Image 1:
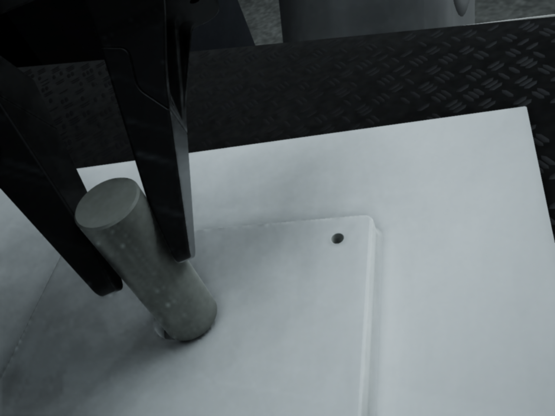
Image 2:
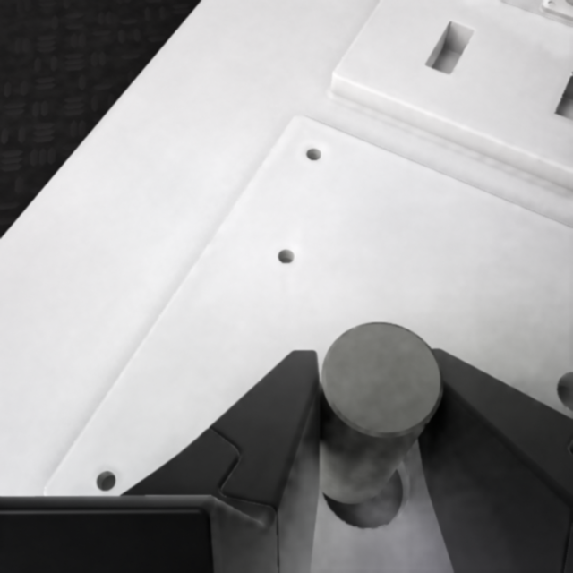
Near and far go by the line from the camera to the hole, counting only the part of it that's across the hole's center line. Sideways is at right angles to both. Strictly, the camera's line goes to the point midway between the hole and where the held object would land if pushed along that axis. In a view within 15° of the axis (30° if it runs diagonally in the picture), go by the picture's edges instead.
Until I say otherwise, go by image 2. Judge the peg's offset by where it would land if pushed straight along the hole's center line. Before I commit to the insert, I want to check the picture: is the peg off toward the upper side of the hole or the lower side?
It's off toward the upper side in the picture.
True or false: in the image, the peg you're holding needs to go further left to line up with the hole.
False
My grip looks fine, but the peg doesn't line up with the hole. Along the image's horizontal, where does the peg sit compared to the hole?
To the left of it.
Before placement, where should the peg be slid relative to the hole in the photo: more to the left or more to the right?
It should be slid more to the right.
